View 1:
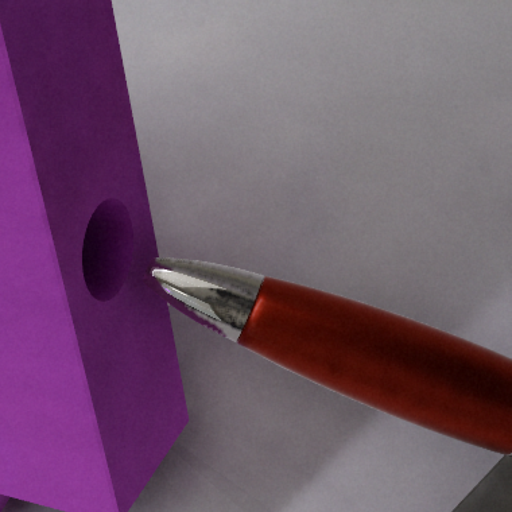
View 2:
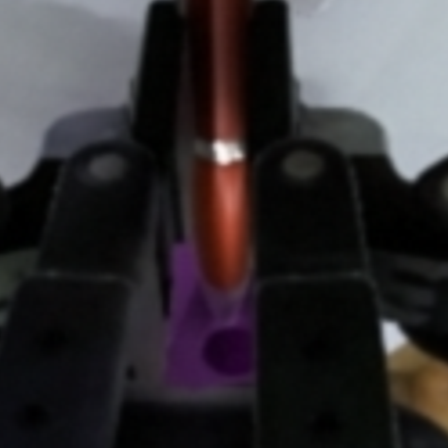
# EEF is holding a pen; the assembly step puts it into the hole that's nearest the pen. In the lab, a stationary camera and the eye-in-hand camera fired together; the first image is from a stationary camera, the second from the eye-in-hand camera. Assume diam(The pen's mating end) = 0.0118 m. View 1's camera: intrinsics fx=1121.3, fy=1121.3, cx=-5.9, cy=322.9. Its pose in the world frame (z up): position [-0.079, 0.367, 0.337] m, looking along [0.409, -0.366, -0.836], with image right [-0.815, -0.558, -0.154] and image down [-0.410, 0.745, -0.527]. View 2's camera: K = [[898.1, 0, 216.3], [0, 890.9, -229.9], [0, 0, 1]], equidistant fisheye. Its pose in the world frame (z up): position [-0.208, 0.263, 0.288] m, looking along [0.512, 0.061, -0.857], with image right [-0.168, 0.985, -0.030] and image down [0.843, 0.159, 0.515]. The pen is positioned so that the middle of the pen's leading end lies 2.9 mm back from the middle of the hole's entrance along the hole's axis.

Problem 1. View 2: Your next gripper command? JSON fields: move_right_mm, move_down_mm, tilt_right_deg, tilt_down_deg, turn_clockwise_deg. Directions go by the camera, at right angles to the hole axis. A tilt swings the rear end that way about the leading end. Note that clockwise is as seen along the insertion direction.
{"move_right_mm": 1.8, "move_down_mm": 6.3, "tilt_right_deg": 1, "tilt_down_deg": 28, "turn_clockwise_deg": 0}
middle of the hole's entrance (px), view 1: (108, 250)
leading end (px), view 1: (146, 269)
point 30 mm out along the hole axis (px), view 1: (325, 274)
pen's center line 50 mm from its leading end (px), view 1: (500, 407)
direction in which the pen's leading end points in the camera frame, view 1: [-0.92, -0.37, 0.15]
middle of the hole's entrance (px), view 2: (233, 345)
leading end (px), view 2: (225, 315)
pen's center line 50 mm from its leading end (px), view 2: (224, 150)
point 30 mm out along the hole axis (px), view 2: (237, 328)
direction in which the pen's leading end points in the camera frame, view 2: [0.01, 0.95, 0.32]
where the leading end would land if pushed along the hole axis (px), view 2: (225, 317)
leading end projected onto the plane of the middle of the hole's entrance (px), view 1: (128, 267)

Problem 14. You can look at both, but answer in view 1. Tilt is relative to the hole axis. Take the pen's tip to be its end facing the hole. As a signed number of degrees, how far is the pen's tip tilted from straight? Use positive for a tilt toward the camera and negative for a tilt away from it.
+24°
